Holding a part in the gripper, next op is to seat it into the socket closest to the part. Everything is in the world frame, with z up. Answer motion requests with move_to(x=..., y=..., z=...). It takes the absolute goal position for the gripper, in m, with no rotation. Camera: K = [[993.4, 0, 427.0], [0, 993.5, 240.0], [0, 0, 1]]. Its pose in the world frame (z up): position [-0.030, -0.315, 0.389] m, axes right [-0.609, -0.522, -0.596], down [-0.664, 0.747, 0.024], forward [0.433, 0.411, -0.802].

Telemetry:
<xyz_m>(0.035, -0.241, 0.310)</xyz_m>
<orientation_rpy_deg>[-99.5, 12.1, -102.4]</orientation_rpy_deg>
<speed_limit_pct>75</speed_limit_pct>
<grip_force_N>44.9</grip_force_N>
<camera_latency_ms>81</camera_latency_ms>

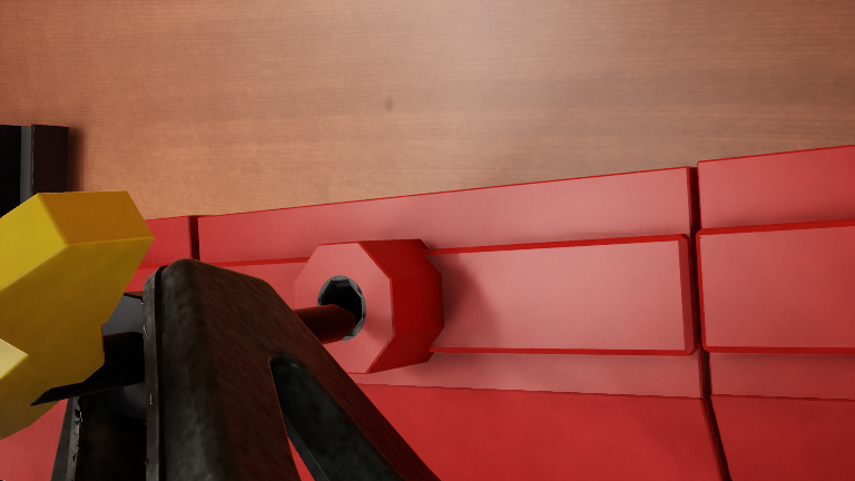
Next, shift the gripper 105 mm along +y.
move_to(x=0.035, y=-0.136, z=0.310)
